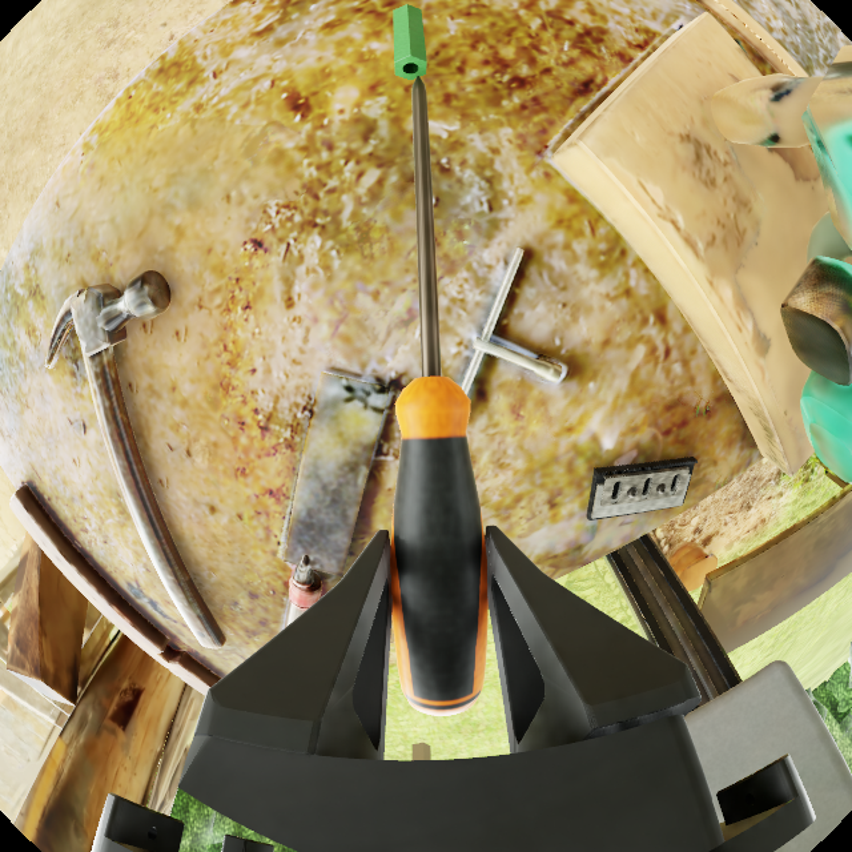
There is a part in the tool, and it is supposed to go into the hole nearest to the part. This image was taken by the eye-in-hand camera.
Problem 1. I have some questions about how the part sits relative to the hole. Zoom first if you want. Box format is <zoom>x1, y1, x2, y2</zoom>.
<zoom>340, 20, 480, 160</zoom>
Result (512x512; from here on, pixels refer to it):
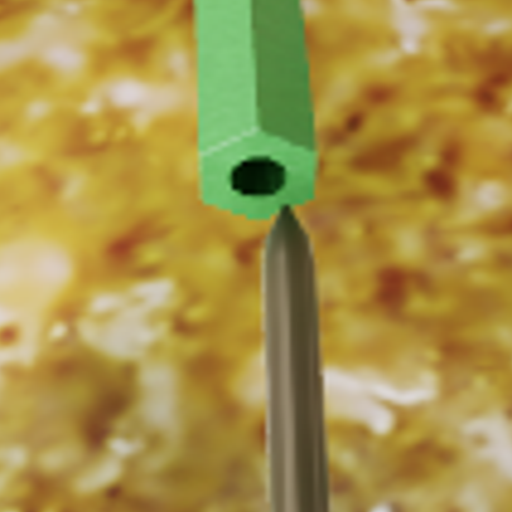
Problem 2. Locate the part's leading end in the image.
(285, 207)
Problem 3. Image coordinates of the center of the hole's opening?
(258, 177)
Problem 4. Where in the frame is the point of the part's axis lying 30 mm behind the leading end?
(294, 383)
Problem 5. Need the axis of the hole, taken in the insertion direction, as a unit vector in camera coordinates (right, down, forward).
[-0.05, -1.00, -0.01]
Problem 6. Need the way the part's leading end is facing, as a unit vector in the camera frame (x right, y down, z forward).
[-0.04, -1.00, -0.01]
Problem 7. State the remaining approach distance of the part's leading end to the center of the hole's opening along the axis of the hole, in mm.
1.3 mm
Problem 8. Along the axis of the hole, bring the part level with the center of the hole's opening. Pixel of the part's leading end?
(285, 200)
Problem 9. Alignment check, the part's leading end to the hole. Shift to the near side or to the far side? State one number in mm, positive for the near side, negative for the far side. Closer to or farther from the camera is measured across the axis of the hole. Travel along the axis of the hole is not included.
4.0
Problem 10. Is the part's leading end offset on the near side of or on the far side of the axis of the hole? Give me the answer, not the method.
far side
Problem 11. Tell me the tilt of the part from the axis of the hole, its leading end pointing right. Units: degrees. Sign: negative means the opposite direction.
1
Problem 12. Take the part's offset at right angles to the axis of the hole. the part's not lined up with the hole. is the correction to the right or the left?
to the left
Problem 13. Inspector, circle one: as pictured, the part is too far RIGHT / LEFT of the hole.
Right
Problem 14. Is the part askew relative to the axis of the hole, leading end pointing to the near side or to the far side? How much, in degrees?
far side, 1°
